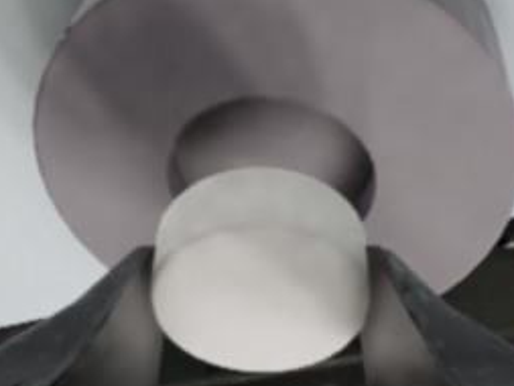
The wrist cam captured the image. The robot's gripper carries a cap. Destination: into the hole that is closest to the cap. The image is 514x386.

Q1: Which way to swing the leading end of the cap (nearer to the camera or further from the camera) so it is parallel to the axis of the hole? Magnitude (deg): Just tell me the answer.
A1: 2° nearer
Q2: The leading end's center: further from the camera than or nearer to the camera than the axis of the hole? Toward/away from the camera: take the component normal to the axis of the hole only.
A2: Further
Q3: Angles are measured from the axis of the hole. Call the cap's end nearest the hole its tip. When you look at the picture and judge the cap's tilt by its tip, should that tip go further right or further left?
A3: The tip should go further right.
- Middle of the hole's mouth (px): (269, 183)
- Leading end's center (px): (261, 248)
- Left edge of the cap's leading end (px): (157, 239)
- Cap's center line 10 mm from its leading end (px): (260, 284)
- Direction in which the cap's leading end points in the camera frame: [0.03, -0.64, 0.77]
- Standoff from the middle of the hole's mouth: 17.9 mm
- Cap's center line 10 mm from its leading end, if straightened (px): (255, 285)
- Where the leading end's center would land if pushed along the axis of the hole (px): (269, 191)
